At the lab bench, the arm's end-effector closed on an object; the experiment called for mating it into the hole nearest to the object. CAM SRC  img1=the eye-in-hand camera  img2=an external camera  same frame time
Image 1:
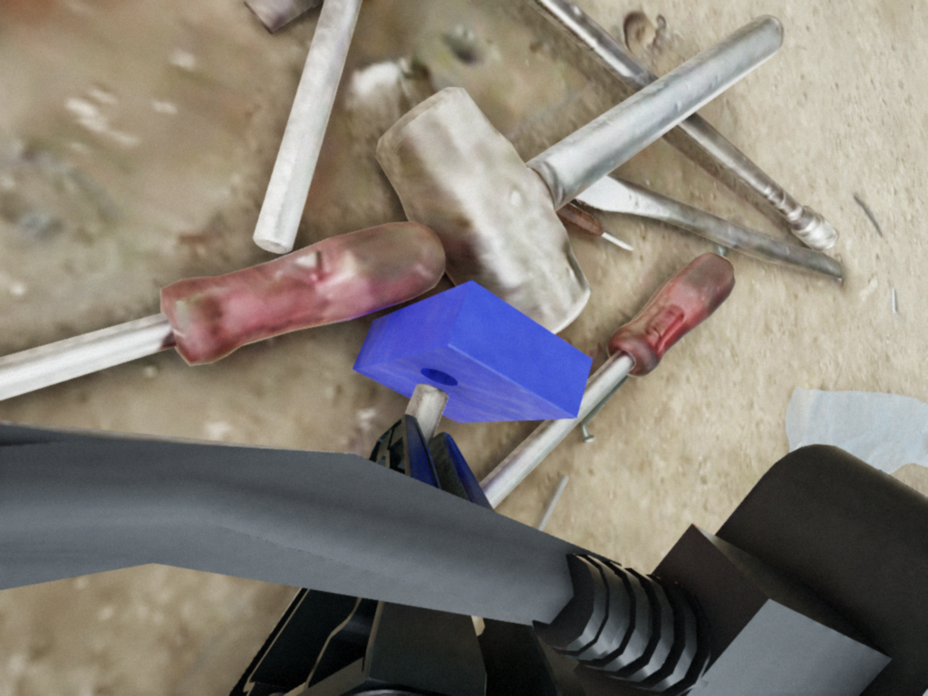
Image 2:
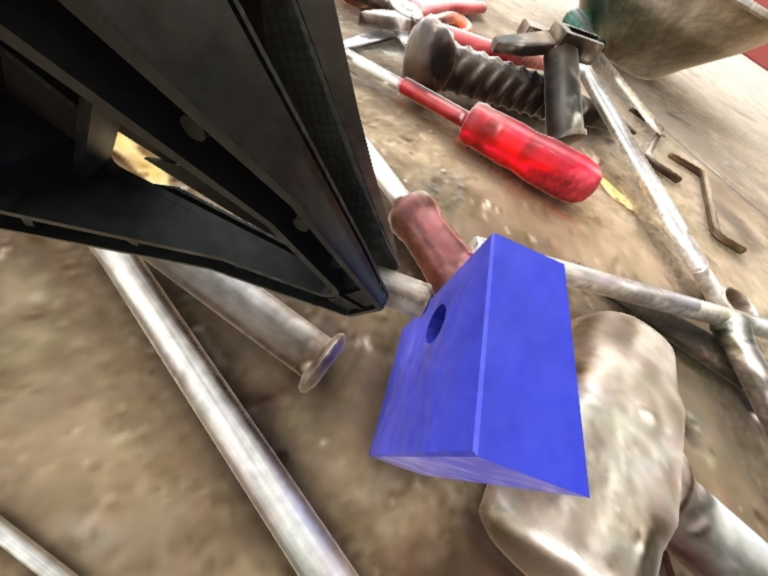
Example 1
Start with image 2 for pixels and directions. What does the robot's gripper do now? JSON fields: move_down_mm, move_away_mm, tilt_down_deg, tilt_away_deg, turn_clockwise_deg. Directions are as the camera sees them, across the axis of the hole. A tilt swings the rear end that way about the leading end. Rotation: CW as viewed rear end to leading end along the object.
{"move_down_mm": 4.4, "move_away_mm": 2.2, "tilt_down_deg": -2, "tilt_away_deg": -3, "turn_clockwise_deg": 0}
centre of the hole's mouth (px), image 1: [439, 377]
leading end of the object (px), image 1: [433, 389]
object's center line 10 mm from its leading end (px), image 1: [420, 421]
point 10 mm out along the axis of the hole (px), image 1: [427, 408]
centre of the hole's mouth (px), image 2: [435, 323]
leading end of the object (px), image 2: [426, 302]
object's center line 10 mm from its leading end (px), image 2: [391, 289]
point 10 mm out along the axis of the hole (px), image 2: [402, 310]
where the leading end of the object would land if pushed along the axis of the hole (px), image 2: [443, 309]
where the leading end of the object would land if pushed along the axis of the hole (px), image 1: [439, 372]
